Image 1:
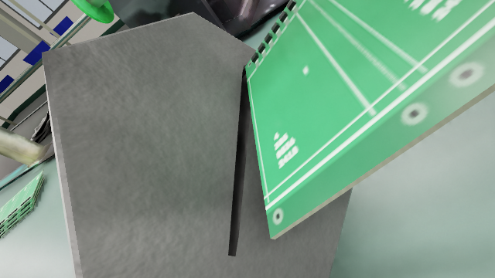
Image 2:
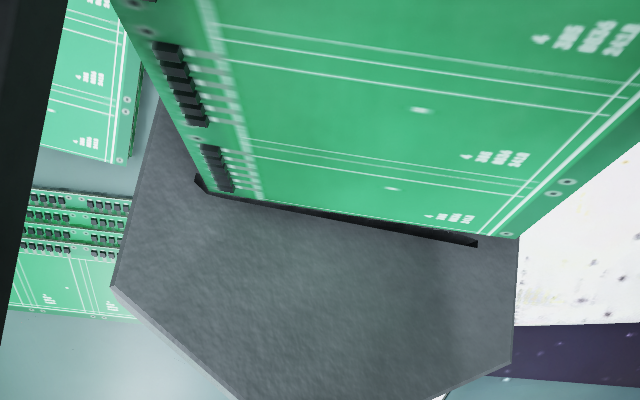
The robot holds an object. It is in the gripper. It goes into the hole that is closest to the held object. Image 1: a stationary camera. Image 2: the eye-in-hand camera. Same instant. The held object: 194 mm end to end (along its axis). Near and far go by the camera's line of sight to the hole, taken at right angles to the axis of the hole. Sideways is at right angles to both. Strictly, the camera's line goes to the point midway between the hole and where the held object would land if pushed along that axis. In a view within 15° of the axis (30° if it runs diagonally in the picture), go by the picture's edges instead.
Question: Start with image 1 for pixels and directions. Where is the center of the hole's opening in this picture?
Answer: (244, 135)

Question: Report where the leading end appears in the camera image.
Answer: (254, 121)

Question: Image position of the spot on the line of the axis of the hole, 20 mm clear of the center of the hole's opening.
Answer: (276, 106)

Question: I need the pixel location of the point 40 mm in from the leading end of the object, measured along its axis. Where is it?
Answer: (345, 11)

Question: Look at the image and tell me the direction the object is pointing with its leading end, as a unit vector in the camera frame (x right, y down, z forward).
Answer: [-0.55, 0.64, 0.54]

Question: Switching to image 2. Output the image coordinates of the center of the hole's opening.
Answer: (343, 212)

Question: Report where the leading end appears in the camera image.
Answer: (360, 213)

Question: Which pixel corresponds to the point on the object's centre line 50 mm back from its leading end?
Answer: (380, 134)

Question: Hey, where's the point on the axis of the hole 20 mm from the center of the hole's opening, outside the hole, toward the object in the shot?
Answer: (368, 193)

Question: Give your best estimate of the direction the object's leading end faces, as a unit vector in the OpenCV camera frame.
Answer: [-0.01, 0.31, 0.95]

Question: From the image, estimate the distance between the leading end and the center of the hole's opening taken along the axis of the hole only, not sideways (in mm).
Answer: 11.1 mm

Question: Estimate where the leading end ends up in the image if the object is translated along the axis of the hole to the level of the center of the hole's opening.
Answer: (347, 222)

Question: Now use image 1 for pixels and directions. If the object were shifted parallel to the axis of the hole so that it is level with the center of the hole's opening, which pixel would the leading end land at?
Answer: (237, 136)

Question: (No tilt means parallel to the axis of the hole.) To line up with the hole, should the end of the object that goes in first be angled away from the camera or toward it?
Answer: away

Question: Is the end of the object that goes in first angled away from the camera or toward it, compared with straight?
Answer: toward

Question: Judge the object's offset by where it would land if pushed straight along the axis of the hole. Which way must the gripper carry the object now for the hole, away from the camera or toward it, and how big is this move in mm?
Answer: Away from the camera, 2.8 mm.

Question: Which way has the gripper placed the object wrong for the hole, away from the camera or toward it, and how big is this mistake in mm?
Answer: Toward the camera, 2.8 mm.

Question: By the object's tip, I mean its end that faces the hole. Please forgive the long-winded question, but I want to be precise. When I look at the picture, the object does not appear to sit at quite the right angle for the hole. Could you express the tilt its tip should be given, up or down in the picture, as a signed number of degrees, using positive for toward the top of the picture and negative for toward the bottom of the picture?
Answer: +8°

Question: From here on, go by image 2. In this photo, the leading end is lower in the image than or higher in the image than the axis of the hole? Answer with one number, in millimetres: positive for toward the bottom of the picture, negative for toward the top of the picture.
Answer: 2.9
